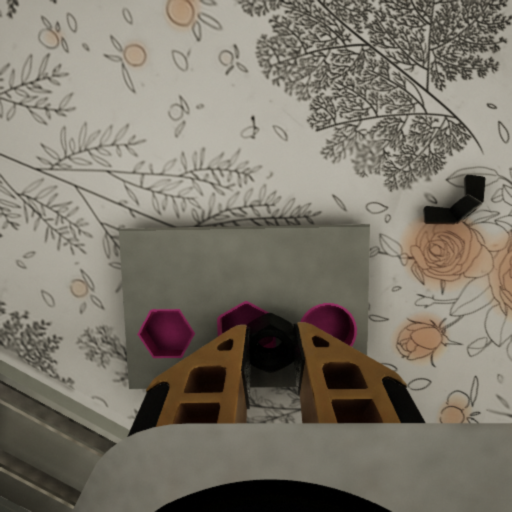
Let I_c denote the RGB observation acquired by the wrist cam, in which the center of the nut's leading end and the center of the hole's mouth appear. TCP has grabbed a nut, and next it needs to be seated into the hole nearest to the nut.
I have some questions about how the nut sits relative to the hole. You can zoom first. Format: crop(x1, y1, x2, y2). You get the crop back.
crop(190, 260, 390, 460)
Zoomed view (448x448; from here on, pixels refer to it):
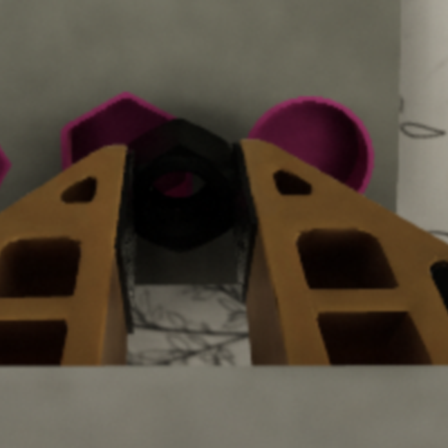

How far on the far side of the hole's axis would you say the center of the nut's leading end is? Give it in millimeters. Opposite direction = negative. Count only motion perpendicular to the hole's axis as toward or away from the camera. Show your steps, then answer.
Leading end at (178, 167), hole at (127, 162)
Gap along the axis ≈ 3.3 mm
Pushed straight in, it lands at (177, 161)
Its miss has a component of 2.2 px closer to the camera
Scale that way ≈ 5.54 px/mm
Offset = 2.2 / 5.54 = 0.4 mm
Answer: -0.4

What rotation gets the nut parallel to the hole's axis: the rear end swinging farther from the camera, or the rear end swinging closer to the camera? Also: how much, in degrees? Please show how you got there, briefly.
If it were straight, the nut would be seen about 20° from end-on
It's seen about 31° from end-on
Its rear end leans 31 - 20 = 11° farther from the camera, so its leading end points closer to the camera
Answer: closer, 11 degrees

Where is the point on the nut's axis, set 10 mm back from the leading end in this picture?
(180, 201)

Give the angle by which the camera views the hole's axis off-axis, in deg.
20 degrees

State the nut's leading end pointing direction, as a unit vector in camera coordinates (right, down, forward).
[0.01, -0.30, 0.95]

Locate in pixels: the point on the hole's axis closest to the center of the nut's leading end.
(126, 169)
